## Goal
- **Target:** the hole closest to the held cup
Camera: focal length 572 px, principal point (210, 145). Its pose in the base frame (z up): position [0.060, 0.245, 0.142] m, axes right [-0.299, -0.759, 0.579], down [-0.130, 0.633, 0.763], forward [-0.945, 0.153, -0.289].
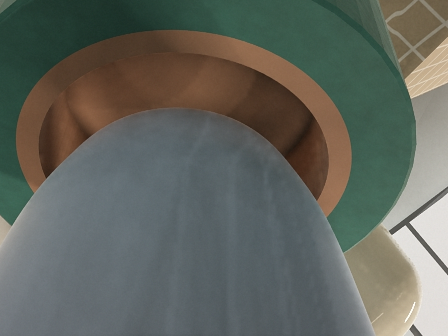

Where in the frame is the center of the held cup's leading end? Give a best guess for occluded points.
(180, 192)
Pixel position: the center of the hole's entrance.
(183, 171)
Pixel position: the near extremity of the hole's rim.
(195, 53)
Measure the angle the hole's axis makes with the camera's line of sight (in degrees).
47°
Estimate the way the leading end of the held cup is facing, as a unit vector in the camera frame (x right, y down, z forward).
[0.01, -0.65, 0.76]
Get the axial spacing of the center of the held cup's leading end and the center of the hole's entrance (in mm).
5.4 mm
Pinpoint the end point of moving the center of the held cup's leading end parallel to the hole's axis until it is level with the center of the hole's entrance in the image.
(182, 174)
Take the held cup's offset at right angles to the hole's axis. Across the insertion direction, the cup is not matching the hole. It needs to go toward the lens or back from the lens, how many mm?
Toward the lens, 1.0 mm.
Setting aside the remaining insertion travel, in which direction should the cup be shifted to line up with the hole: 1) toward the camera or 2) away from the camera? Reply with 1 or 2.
1
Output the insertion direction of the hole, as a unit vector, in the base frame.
[-0.60, -0.36, -0.71]
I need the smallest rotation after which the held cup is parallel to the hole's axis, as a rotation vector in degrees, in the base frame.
[-2, -1, 3]
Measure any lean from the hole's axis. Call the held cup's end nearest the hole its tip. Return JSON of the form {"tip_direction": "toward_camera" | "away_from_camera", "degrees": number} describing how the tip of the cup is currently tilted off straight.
{"tip_direction": "away_from_camera", "degrees": 4}
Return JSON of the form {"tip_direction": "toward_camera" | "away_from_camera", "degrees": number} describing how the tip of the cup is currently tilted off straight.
{"tip_direction": "away_from_camera", "degrees": 4}
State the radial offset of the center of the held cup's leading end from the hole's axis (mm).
1.0 mm
